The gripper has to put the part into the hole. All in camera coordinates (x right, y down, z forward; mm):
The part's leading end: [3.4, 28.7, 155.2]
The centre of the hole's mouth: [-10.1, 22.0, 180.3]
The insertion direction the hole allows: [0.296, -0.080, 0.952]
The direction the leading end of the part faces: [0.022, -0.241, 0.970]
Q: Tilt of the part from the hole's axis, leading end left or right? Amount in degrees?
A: left, 16°
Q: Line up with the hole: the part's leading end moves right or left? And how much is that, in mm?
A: left, 20.4 mm
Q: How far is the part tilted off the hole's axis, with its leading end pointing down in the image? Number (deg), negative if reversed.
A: -9
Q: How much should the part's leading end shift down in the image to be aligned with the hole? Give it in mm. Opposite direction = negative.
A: -4.6
